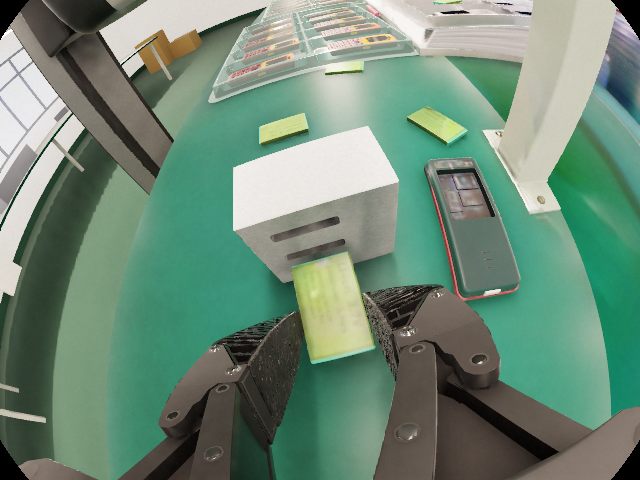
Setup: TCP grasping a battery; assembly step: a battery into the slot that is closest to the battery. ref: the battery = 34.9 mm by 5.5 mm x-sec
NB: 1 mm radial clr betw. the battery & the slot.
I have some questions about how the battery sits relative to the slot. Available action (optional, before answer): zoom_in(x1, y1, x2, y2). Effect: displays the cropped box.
zoom_in(200, 210, 380, 390)
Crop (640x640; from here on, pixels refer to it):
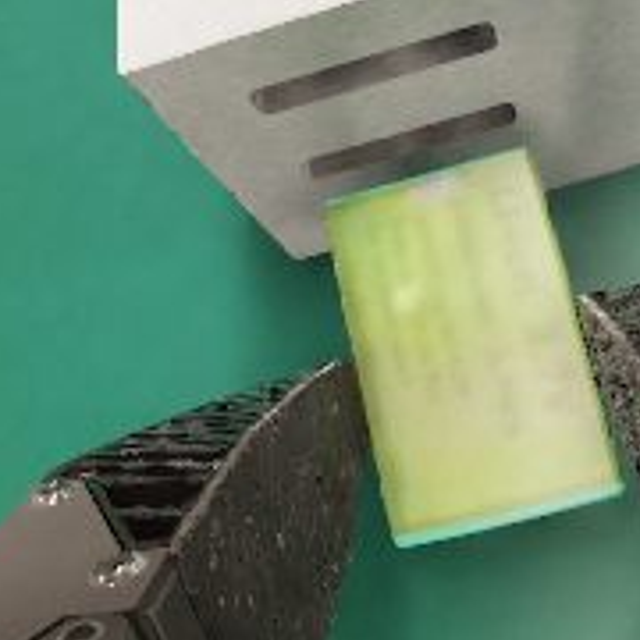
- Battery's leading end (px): (427, 177)
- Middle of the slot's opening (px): (408, 142)
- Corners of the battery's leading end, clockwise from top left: (320, 201), (529, 142), (532, 154), (329, 211)
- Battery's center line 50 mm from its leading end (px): (501, 483)
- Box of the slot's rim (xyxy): [296, 100, 518, 181]
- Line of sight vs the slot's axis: 61°
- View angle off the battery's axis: 69°
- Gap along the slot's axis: 7 mm
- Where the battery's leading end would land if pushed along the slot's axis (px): (418, 139)

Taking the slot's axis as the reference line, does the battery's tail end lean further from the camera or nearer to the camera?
Further

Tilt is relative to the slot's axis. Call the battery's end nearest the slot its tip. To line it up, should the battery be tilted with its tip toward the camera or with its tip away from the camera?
Tilt it 5° with its tip away from the camera.

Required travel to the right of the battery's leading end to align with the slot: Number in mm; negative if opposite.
-2

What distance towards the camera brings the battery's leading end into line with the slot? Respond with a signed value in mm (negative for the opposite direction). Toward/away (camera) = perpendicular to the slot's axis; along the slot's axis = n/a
0
